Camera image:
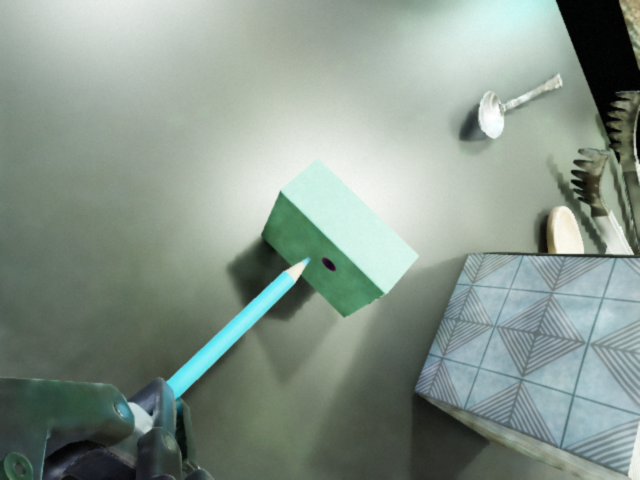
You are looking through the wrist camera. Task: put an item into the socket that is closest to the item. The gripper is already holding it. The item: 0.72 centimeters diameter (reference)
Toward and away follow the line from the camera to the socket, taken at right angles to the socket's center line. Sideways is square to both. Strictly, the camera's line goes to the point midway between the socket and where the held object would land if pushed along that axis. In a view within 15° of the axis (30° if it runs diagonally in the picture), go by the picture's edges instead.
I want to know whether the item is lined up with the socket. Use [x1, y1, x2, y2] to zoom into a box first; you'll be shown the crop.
[260, 220, 360, 320]
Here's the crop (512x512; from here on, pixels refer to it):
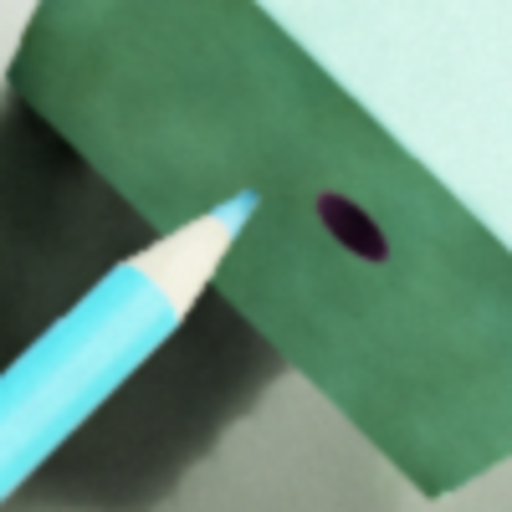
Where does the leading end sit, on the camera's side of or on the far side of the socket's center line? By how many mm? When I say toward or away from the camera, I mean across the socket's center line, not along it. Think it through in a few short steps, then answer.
Leading end at (255,192), socket at (352,227)
Gap along the axis ≈ 5.4 mm
Pushed straight in, it lands at (294,154)
Its miss has a component of 10.7 px towards the camera
Scale that way ≈ 4.71 px/mm
Offset = 10.7 / 4.71 = 2.3 mm
So: 2.3 mm to the camera's side
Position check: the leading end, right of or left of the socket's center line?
Left
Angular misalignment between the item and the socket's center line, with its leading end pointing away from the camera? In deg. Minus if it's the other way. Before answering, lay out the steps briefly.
If it were straight, the item would be seen about 66° from end-on
It's seen about 63° from end-on
Its tail end leans 66 - 63 = 3° towards the camera, so its leading end points away from the camera
So: 3
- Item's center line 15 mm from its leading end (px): (142,301)
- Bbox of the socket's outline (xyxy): [319, 194, 385, 260]
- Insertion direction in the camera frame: [0.64, -0.62, 0.44]
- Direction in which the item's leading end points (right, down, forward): [0.63, -0.60, 0.49]
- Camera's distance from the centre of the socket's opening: 20.4 cm
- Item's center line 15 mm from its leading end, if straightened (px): (141,305)
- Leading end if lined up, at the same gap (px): (314,266)
